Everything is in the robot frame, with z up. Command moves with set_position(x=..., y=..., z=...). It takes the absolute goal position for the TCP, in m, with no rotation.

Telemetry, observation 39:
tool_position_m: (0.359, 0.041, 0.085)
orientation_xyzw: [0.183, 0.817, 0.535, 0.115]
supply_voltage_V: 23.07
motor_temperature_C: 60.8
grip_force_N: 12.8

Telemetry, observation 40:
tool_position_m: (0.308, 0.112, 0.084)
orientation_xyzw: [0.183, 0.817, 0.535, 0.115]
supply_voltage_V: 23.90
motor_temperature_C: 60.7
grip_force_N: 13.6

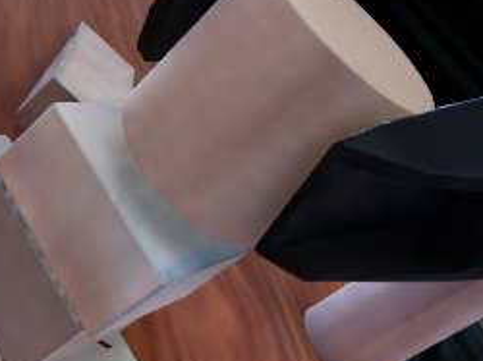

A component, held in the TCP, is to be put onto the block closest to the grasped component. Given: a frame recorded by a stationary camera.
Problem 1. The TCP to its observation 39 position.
set_position(x=0.359, y=0.041, z=0.085)
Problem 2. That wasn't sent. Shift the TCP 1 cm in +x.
set_position(x=0.318, y=0.112, z=0.084)
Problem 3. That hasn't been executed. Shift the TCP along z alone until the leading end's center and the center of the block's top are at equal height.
set_position(x=0.308, y=0.112, z=0.077)
